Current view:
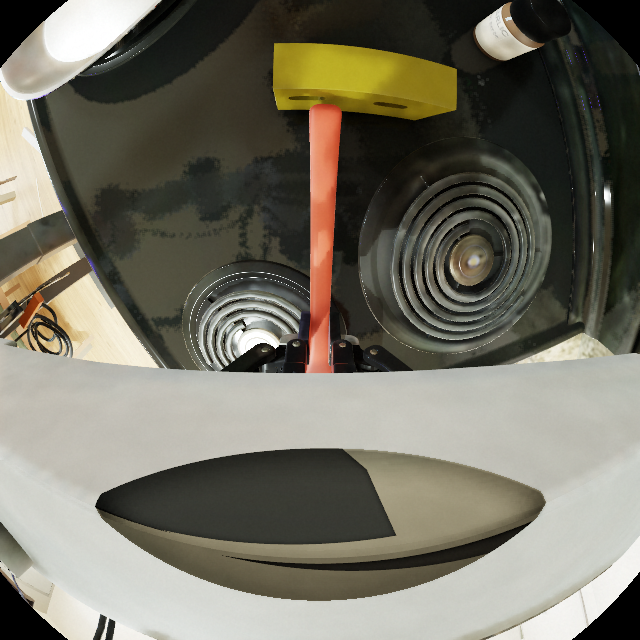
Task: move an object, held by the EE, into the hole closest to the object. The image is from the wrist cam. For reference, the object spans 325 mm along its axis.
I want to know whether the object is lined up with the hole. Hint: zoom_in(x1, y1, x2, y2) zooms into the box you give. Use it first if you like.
zoom_in(240, 50, 410, 220)
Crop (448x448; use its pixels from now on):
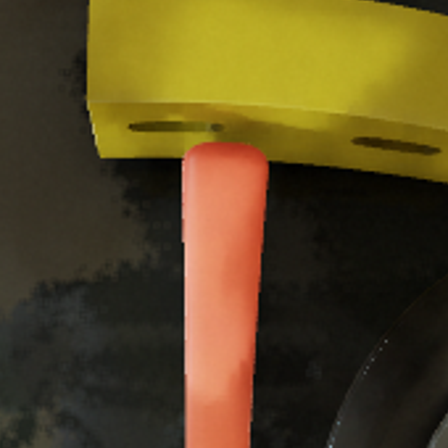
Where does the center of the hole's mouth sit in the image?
[176, 127]
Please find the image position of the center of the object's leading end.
[225, 144]
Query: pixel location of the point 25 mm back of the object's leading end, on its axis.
[223, 240]
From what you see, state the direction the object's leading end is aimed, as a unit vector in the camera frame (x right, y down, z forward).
[0.03, -0.88, -0.47]
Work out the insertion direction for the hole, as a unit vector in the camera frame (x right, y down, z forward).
[0.02, -0.85, -0.52]
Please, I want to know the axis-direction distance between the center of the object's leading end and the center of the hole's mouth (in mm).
5.6
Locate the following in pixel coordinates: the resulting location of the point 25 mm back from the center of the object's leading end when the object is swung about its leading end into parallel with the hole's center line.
[223, 241]
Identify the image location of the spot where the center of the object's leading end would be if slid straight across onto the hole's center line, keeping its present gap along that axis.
[176, 147]
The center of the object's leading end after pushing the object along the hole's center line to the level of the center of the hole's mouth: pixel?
[226, 123]
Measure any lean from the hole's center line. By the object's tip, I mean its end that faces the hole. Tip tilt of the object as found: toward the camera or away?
As found, the tip is tilted 3° away from the camera.
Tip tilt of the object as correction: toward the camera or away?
As correction, the tip should be tilted 3° toward the camera.
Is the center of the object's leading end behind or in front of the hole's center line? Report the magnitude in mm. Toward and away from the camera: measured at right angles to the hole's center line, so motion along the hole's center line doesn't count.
Hard to tell from this view: somewhere between 7.0 mm in front and 5.0 mm behind. A closer look or another angle would help.
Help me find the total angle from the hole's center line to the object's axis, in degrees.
3
